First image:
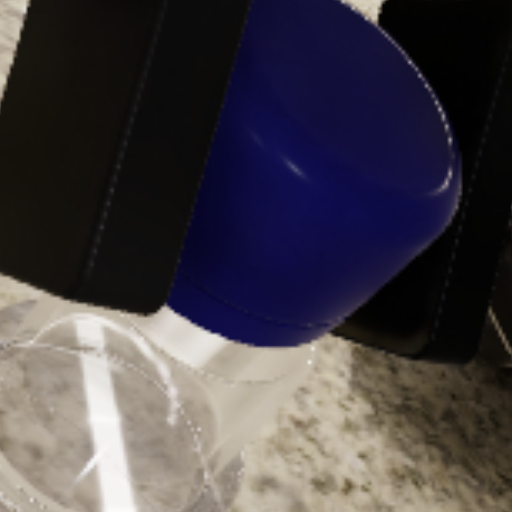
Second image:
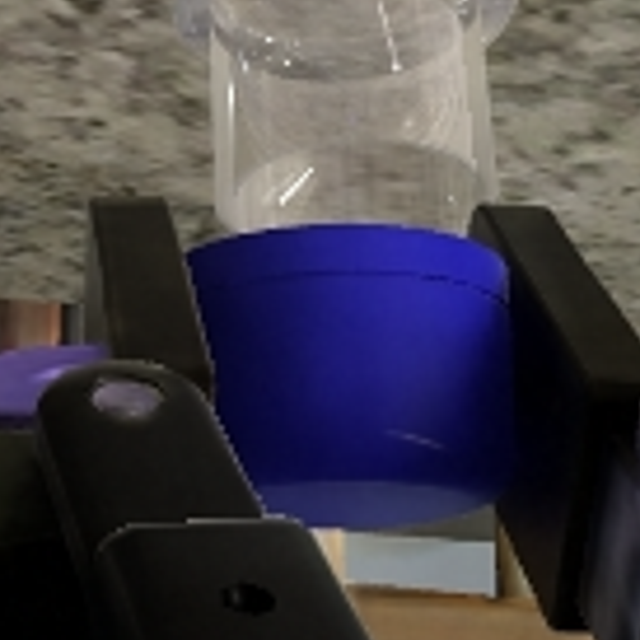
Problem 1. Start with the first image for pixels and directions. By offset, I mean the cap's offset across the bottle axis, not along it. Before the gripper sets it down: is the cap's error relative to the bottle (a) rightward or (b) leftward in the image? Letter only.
b
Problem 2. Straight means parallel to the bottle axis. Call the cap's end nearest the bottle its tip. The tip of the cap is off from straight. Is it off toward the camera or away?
away
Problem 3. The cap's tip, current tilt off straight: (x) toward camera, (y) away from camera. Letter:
y
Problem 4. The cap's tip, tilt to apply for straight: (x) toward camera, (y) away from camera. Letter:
x
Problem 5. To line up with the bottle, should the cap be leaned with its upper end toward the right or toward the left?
Its upper end should be leaned toward the left.
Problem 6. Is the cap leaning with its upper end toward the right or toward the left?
Its upper end is leaning toward the right.
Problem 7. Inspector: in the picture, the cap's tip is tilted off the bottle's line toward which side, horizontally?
Left
